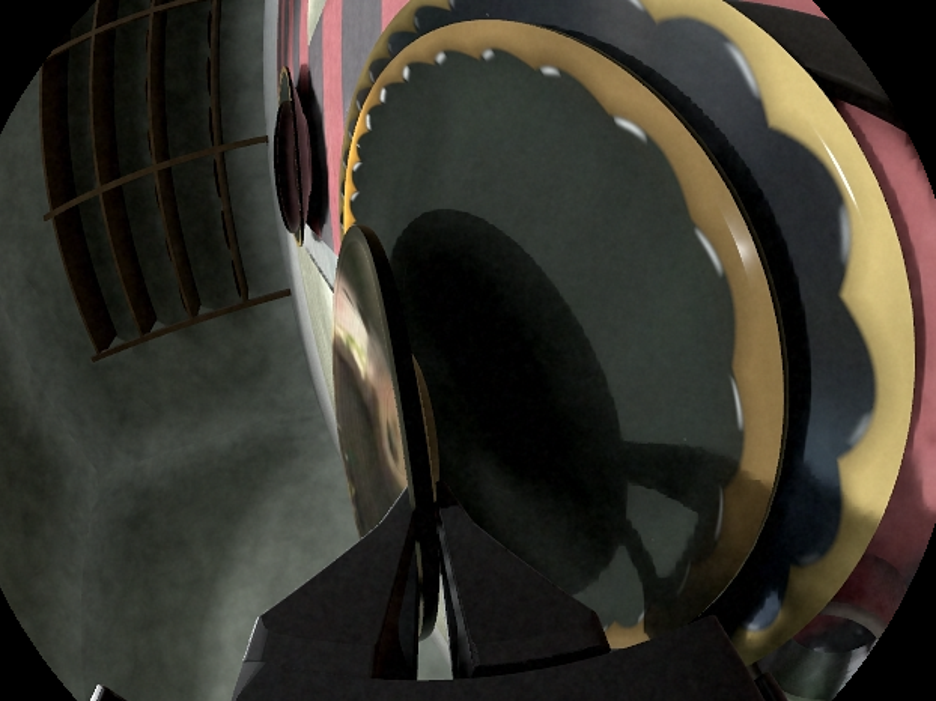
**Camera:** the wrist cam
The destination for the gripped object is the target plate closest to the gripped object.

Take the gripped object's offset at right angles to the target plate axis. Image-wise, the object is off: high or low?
Low

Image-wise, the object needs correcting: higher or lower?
Higher

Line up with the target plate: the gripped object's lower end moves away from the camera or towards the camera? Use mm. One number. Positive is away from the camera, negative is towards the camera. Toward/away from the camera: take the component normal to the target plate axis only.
-29

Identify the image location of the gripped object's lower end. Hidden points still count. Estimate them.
(406, 430)

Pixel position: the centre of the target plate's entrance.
(429, 375)

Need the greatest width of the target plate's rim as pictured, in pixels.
608

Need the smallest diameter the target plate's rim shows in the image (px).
352

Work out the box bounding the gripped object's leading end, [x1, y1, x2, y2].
[385, 342, 440, 517]

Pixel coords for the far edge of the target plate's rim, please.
(380, 404)

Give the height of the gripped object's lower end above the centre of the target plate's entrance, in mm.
14

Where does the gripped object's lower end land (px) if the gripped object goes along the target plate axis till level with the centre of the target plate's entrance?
(428, 422)
